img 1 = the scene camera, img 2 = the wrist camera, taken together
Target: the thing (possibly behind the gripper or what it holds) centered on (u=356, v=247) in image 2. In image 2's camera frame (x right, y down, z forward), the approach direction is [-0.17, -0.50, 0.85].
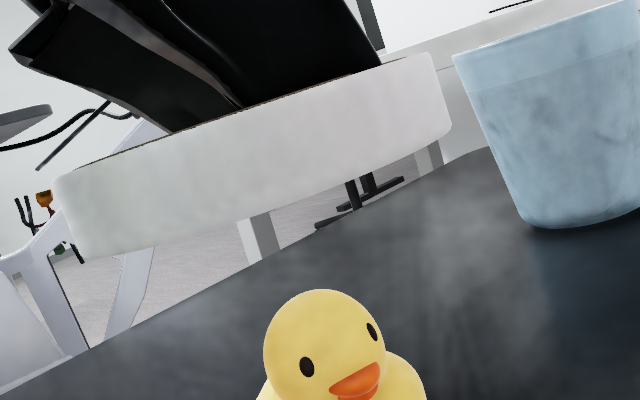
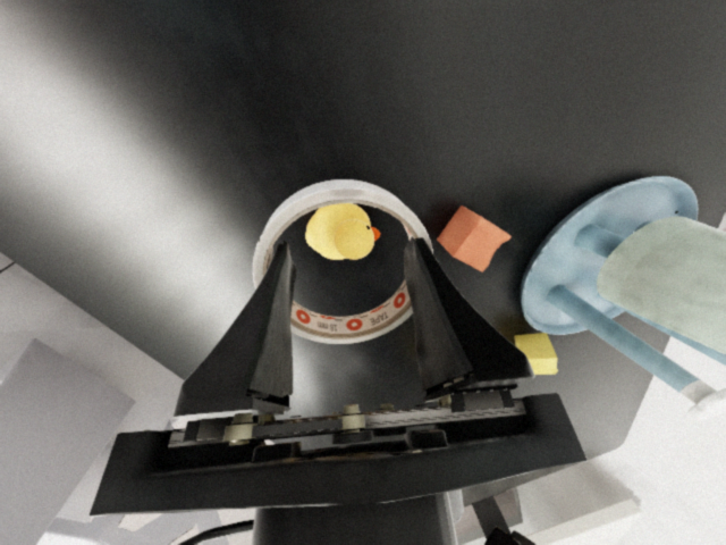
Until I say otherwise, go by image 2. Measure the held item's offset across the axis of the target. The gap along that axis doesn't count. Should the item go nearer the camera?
No

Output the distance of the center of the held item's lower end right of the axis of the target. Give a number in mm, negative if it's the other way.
-9.4

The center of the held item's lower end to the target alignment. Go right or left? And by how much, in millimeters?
right, 9.4 mm

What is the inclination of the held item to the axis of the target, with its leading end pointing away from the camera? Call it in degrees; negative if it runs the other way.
-0.4

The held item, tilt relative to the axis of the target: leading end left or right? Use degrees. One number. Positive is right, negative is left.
0.7
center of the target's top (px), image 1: [306, 297]
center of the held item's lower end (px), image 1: [269, 187]
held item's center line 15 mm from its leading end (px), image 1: [248, 127]
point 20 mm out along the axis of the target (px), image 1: [278, 215]
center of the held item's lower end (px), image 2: [345, 263]
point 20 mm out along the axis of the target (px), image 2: [361, 261]
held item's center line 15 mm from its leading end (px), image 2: [347, 277]
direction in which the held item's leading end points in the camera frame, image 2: [-0.16, -0.51, 0.84]
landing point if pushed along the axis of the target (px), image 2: [340, 244]
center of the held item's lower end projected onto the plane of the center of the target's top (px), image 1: [303, 285]
